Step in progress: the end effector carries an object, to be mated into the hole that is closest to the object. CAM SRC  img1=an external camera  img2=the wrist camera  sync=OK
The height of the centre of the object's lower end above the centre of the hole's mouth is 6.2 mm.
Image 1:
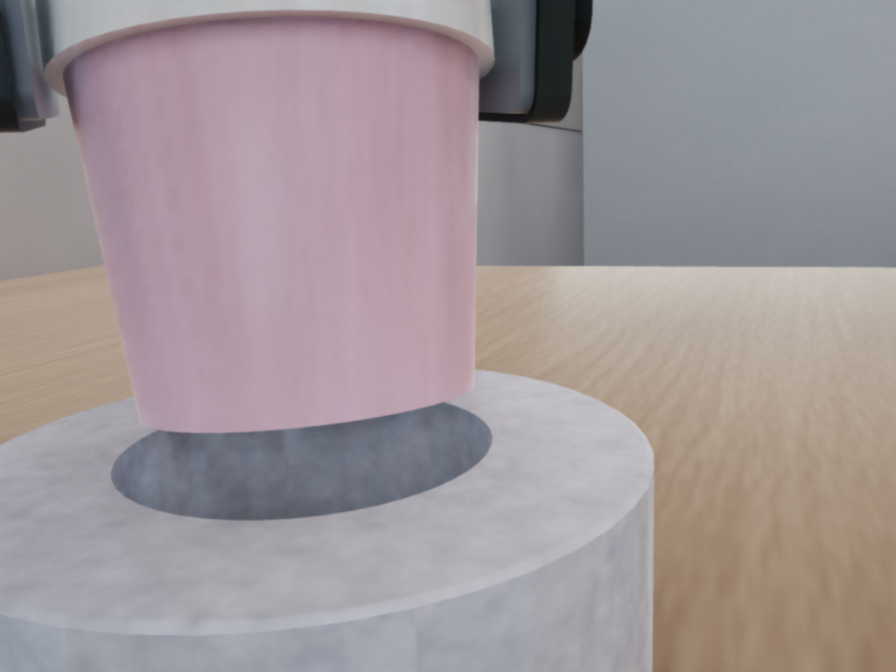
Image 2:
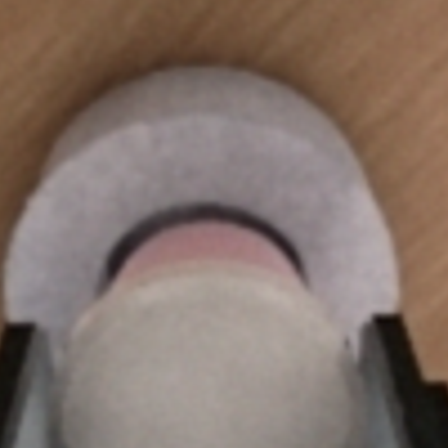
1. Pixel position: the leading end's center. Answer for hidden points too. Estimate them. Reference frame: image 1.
(312, 397)
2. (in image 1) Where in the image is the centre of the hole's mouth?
(308, 442)
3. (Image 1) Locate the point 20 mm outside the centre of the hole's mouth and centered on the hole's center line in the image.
(297, 297)
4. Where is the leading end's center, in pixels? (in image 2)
(208, 314)
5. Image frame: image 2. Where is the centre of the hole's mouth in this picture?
(203, 301)
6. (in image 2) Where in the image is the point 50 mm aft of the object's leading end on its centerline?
(208, 425)
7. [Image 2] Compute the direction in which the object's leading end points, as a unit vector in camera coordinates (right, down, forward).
[-0.06, -0.29, 0.95]
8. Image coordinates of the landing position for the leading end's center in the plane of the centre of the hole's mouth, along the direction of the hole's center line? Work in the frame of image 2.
(208, 301)
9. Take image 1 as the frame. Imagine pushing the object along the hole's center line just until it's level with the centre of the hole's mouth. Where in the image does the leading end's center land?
(315, 441)
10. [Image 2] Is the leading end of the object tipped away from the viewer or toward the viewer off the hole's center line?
Away
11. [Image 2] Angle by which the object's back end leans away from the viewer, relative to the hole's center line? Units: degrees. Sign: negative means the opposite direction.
-7.0
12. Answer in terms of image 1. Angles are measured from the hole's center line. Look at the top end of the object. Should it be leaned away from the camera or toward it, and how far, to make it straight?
Toward the camera, 6.9 degrees
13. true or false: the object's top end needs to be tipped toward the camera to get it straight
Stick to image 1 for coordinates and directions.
true
